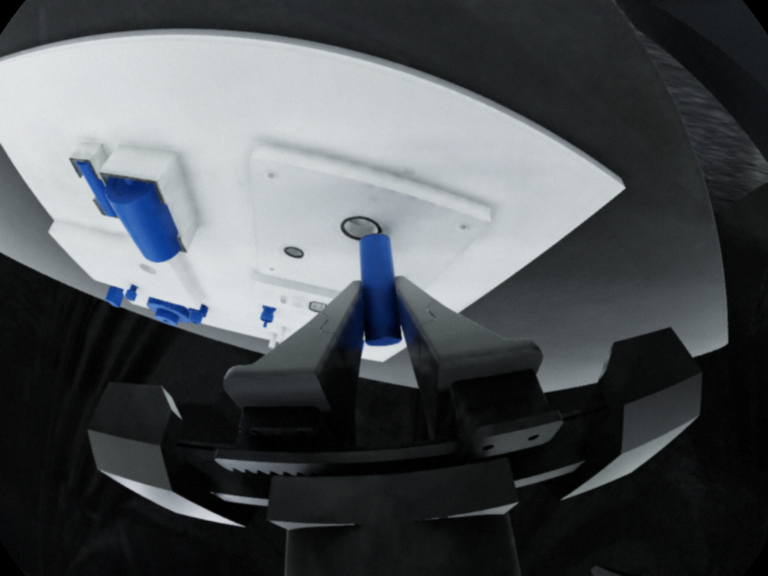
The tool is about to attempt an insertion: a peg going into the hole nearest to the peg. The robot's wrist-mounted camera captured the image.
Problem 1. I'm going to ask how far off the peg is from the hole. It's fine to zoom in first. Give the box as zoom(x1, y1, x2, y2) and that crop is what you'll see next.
zoom(280, 180, 480, 380)
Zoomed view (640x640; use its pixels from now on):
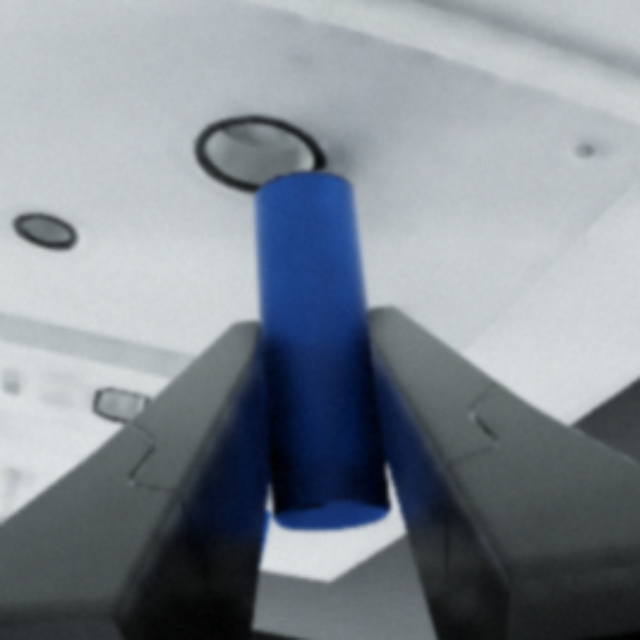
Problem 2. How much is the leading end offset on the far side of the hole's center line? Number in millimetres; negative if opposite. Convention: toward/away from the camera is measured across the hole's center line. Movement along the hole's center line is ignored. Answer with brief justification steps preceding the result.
Leading end at [303, 196], hole at [259, 157]
Gap along the axis ≈ 7.0 mm
Pushed straight in, it lands at [309, 158]
Its miss has a component of 6.4 px toward the camera
Scale that way ≈ 3.82 px/mm
Offset = 6.4 / 3.82 = 1.7 mm
So: -1.7
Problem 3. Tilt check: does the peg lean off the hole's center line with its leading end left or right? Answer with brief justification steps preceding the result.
Leading end at [303, 196]
30 mm back along its center line: [320, 383]
If it were straight, that would be at [278, 378]
The difference has a component of 42.5 px right
At about 7.31 px/mm, that's 42.5 / 7.31 = 5.8 mm
Its rear end leans asin(5.8 / 30) = 11° that way, so its leading end points left
So: Left
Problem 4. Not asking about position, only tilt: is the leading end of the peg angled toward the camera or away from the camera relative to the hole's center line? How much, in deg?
Toward, 2°
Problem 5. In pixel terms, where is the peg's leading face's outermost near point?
[309, 168]
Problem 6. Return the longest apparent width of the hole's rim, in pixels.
109 px
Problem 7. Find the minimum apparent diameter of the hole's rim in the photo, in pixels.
64 px
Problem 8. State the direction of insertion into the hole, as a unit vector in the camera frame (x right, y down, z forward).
[0.10, -0.89, 0.44]
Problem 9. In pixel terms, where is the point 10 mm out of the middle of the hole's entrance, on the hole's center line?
[250, 210]
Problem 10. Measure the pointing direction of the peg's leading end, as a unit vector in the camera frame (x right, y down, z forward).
[-0.09, -0.92, 0.38]
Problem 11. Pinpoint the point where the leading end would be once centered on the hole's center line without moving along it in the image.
[252, 194]
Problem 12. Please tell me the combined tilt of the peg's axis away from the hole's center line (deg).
11°
